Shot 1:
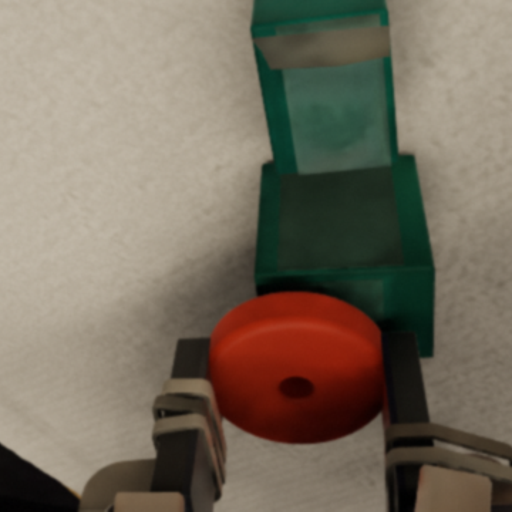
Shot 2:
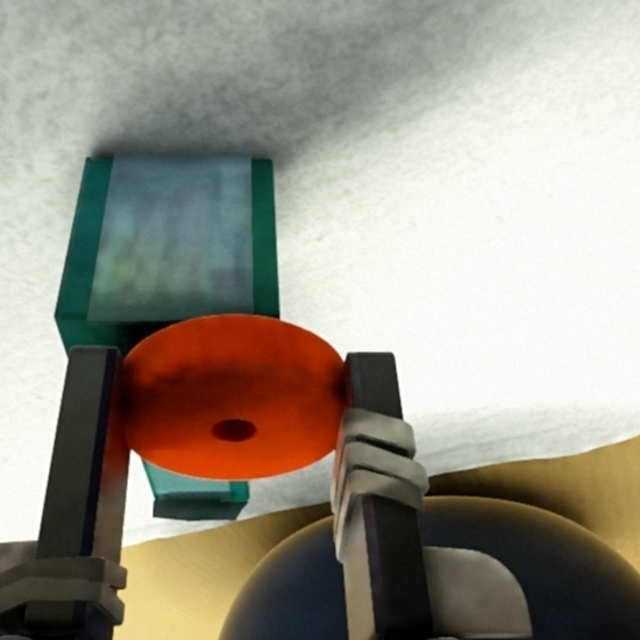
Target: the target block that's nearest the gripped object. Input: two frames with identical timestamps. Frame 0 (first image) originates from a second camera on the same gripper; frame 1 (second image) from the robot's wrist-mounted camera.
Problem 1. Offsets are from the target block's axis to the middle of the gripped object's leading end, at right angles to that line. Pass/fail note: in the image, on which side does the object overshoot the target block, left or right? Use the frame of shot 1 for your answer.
Left
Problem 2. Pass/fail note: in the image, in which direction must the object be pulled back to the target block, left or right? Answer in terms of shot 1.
Right
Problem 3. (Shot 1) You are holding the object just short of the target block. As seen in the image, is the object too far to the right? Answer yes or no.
No
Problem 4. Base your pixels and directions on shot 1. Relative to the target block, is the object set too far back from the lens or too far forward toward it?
Too far back from the lens, 3.8 mm.
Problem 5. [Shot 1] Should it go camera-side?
Yes.
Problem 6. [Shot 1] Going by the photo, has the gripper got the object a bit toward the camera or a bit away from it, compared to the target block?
A bit away from the camera, 3.8 mm.
